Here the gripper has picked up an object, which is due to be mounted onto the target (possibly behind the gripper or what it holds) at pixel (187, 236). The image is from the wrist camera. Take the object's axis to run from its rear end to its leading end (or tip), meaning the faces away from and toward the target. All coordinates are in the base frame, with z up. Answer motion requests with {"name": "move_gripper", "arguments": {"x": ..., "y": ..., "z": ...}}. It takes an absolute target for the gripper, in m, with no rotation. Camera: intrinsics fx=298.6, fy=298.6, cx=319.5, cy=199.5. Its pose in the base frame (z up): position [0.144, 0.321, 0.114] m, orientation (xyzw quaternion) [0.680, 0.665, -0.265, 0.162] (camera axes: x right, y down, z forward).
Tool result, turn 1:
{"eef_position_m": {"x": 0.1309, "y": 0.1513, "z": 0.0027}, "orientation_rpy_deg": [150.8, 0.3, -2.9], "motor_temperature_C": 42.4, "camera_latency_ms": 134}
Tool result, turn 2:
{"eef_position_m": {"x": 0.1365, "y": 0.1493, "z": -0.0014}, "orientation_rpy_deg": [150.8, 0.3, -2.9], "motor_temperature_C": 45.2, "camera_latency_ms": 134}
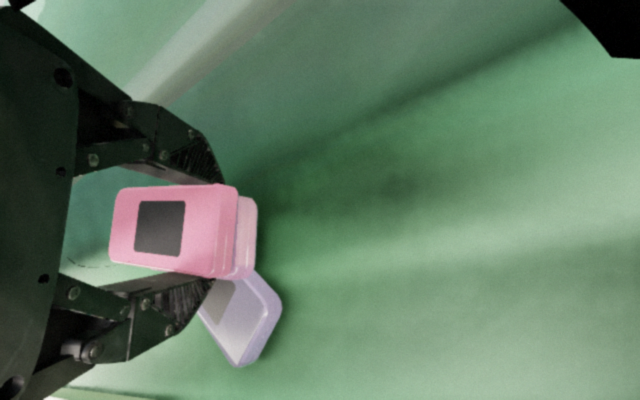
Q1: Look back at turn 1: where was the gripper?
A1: {"x": 0.1309, "y": 0.1513, "z": 0.0027}

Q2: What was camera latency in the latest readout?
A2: 134 ms
